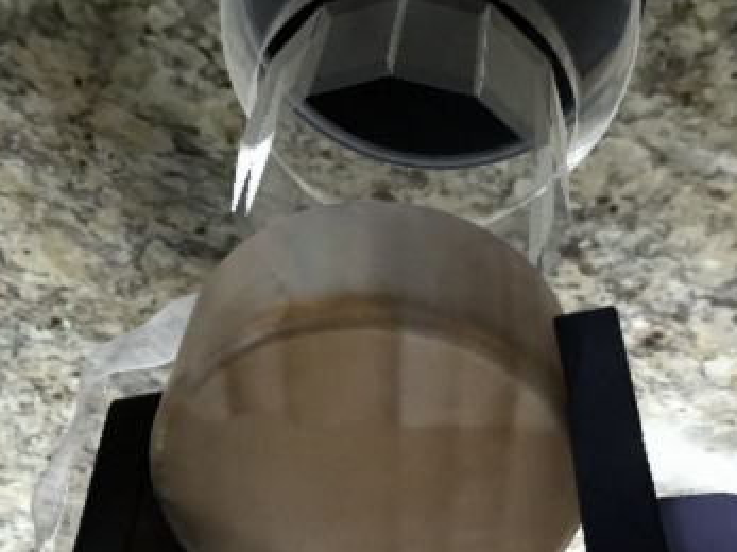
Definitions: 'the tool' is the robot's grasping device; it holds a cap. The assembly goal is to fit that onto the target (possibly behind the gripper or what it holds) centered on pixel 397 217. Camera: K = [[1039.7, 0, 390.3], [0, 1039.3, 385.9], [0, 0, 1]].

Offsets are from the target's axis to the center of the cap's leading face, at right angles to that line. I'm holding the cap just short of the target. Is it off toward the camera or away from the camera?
It's off away from the camera.
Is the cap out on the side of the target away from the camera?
Yes
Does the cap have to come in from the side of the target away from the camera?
Yes
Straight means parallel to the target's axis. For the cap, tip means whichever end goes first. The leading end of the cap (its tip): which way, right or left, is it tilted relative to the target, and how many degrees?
Left, 2°
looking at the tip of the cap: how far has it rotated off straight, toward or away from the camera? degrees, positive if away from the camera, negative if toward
+7°
